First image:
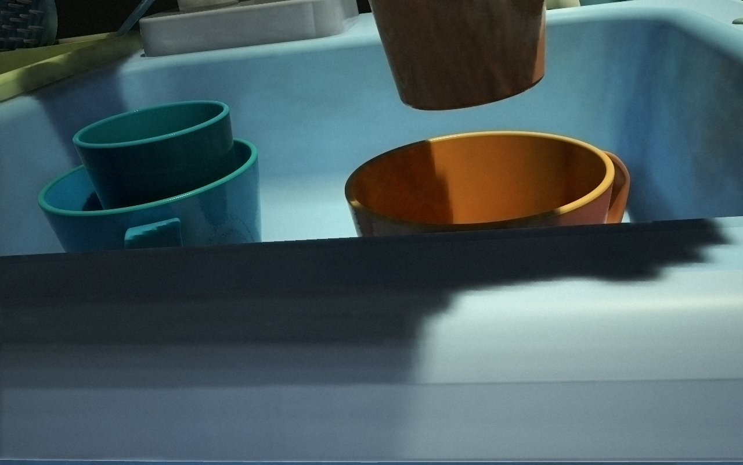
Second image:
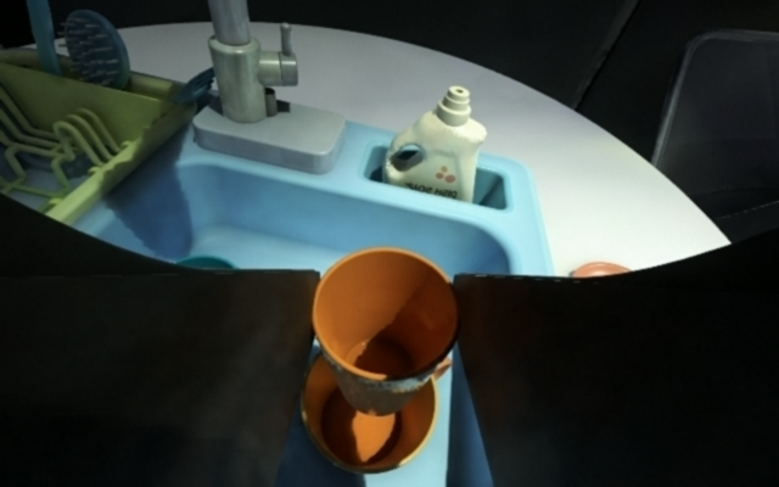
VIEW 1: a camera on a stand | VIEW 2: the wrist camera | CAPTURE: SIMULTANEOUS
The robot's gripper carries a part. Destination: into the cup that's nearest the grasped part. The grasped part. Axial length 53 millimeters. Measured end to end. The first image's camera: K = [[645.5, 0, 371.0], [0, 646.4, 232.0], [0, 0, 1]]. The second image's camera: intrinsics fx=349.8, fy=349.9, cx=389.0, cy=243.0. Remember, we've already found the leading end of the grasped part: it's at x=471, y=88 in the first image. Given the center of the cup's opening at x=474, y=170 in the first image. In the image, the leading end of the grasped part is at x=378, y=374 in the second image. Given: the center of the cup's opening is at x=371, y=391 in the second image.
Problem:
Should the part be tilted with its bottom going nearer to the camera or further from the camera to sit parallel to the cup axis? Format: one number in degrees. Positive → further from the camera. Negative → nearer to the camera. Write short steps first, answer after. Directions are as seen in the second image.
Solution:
If it were straight, the part would be seen about 22° from end-on
It's seen about 20° from end-on
Its upper end leans 22 - 20 = 2° nearer to the camera, so its bottom points further from the camera
Answer: -2
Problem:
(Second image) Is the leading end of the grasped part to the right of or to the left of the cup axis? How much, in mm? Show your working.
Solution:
Bottom at x=378, y=374, cup at x=371, y=391
Gap along the axis ≈ 18.2 mm
Pushed straight in, it lands at x=372, y=390
Its miss has a component of 1.1 px to the right
Scale that way ≈ 2.37 px/mm
Offset = 1.1 / 2.37 = 0.5 mm
Answer: right, 0.5 mm
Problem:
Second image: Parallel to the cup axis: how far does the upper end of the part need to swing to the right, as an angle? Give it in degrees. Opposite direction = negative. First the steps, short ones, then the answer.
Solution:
Bottom at x=378, y=374
50 mm back along its center line: x=386, y=309
If it were straight, that would be at x=401, y=308
The difference has a component of 14.1 px to the left
At about 3.6 px/mm, that's 14.1 / 3.6 = 3.9 mm
Its upper end leans asin(3.9 / 50) = 4° that way, so its bottom points to the right
Answer: 4
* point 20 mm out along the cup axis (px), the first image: x=468, y=80
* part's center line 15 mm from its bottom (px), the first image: x=460, y=15
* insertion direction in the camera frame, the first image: [0.13, 0.90, 0.42]
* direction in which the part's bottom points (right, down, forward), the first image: [0.21, 0.88, 0.42]
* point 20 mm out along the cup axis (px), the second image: x=377, y=374
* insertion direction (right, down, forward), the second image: [-0.15, 0.65, 0.74]
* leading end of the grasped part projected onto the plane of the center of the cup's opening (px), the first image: x=476, y=169
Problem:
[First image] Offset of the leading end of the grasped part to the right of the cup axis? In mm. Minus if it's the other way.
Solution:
0.6
